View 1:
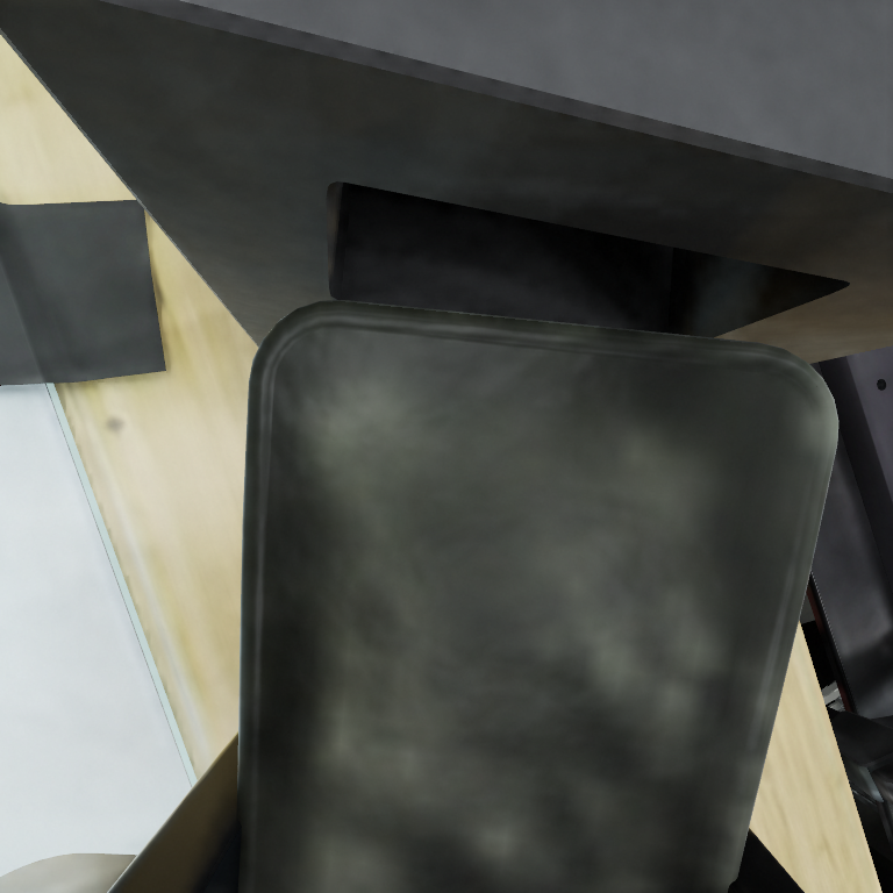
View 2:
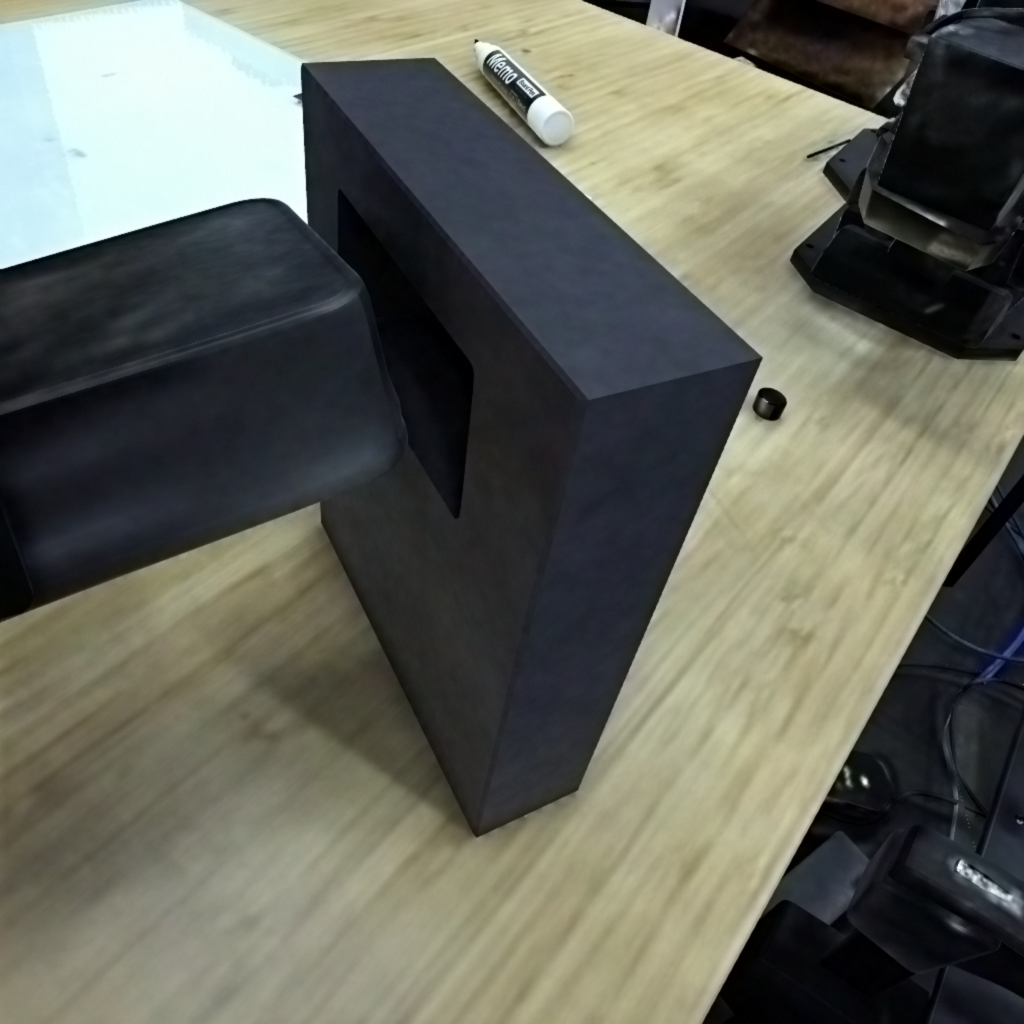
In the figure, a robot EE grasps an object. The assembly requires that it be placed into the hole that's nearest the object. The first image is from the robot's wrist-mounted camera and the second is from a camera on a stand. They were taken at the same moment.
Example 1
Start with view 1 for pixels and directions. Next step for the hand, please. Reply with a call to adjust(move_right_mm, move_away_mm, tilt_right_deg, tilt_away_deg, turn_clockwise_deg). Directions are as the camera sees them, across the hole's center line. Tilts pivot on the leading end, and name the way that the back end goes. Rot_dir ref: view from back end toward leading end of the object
adjust(2.5, 5.9, 2, -9, 12)
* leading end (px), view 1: [529, 328]
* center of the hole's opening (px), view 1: [554, 293]
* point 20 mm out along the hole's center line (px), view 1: [541, 453]
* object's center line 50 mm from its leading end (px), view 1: [479, 737]
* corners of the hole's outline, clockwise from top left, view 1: [314, 176], [865, 285], [673, 352], [331, 300]
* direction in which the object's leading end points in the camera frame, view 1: [0.10, -0.99, -0.11]
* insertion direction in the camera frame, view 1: [0.09, -0.99, 0.05]
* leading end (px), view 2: [349, 316]
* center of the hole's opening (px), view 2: [395, 348]
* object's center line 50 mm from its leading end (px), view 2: [28, 422]
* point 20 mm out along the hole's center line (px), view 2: [276, 370]
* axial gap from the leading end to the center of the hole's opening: 0.64 cm
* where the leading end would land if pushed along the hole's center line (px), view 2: [385, 309]
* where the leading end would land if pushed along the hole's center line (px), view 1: [534, 273]
